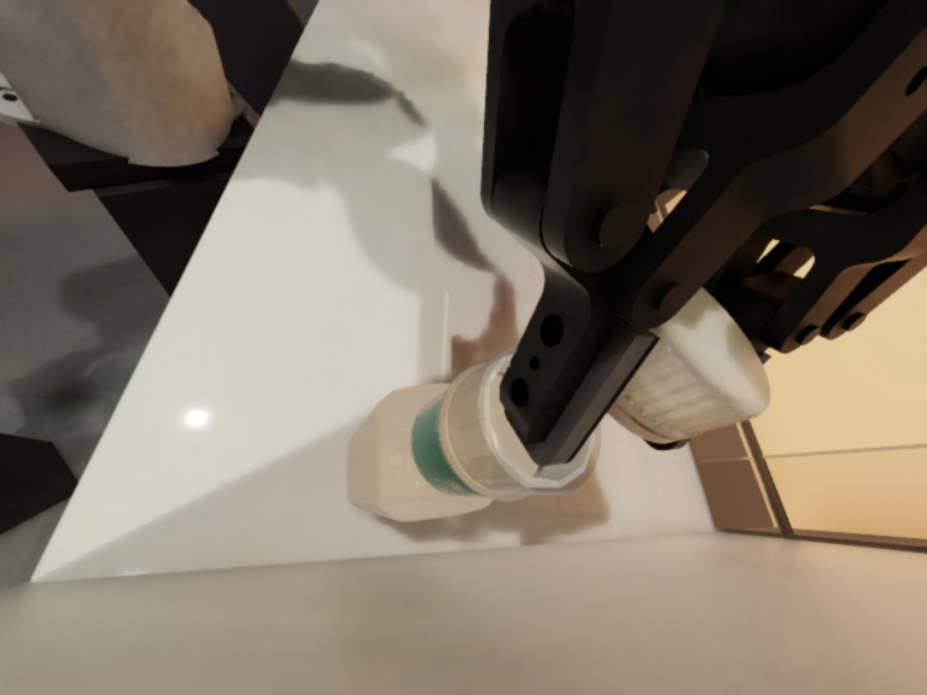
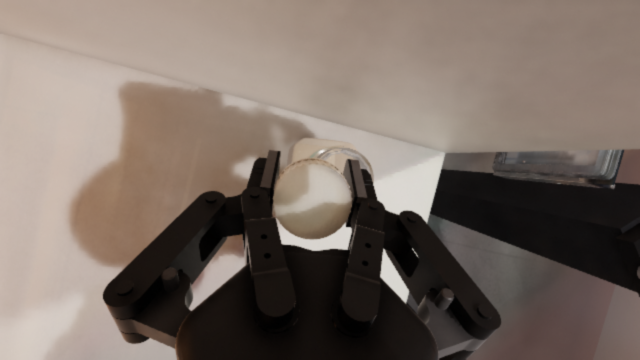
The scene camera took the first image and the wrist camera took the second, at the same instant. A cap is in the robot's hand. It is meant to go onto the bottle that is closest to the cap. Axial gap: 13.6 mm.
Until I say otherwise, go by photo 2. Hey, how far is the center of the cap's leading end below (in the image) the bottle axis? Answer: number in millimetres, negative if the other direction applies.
7.1

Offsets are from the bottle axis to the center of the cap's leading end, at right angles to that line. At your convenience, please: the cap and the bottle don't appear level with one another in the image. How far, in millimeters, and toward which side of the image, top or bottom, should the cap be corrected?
Toward the top, 7.1 mm

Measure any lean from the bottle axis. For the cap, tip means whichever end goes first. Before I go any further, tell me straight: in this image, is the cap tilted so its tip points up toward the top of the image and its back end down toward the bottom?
Yes
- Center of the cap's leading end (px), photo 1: (628, 364)
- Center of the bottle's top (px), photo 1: (543, 413)
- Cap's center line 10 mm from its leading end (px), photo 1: (664, 346)
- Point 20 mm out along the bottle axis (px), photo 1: (604, 393)
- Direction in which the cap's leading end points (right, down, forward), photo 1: [-0.44, 0.48, 0.76]
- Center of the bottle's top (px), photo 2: (343, 179)
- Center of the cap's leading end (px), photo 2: (311, 194)
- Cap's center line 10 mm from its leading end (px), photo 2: (312, 198)
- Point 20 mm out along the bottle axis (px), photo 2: (350, 182)
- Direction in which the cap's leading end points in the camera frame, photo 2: [-0.07, -0.18, 0.98]
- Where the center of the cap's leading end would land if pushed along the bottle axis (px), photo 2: (308, 191)
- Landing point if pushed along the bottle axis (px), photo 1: (589, 380)

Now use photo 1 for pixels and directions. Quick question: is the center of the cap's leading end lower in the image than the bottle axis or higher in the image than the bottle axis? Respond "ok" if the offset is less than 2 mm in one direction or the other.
Higher

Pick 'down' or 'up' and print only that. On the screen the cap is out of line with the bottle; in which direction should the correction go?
down

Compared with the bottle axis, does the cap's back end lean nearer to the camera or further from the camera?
Further

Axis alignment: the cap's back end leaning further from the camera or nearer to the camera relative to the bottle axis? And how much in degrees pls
4.1° further
